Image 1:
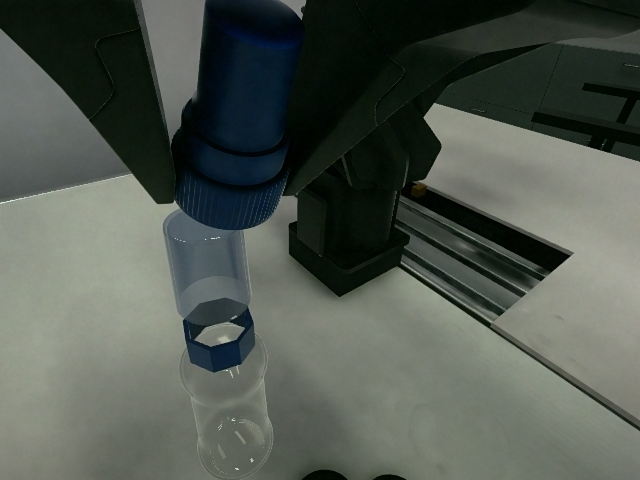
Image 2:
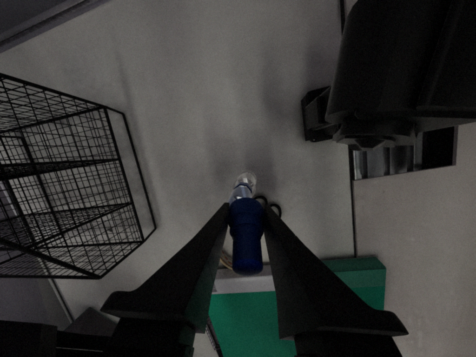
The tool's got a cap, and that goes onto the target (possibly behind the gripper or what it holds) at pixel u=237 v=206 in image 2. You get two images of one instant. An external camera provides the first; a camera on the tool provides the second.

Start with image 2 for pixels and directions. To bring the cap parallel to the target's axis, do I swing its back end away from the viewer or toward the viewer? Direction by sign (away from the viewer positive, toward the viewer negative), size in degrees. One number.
-21
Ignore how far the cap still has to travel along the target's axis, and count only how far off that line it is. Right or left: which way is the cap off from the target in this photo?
It's off to the right.
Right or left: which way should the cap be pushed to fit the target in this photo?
It should be pushed to the left.
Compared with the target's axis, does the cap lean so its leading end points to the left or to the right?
Left
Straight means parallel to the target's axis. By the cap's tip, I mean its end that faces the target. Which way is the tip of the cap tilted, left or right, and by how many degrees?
Left, 10 degrees
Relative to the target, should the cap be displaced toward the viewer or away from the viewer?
Away from the viewer
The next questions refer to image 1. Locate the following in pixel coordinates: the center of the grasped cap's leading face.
(227, 188)
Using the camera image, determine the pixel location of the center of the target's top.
(202, 220)
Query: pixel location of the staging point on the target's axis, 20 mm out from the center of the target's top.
(191, 147)
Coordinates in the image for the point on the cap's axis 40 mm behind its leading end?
(252, 39)
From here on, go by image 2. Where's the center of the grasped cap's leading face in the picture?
(245, 209)
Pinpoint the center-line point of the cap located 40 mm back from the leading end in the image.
(247, 260)
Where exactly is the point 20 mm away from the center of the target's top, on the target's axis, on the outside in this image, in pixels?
(234, 217)
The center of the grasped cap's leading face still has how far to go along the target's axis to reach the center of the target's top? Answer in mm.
7.4 mm
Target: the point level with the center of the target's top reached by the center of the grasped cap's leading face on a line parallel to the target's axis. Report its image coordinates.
(246, 206)
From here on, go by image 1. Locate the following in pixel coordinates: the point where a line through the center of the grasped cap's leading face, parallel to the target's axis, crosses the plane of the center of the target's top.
(229, 212)
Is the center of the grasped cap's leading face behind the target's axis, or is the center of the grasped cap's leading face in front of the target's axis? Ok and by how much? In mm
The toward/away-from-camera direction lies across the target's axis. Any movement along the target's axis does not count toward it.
Behind, 2.3 mm
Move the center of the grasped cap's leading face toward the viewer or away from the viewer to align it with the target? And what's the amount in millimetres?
Toward, 2.3 mm
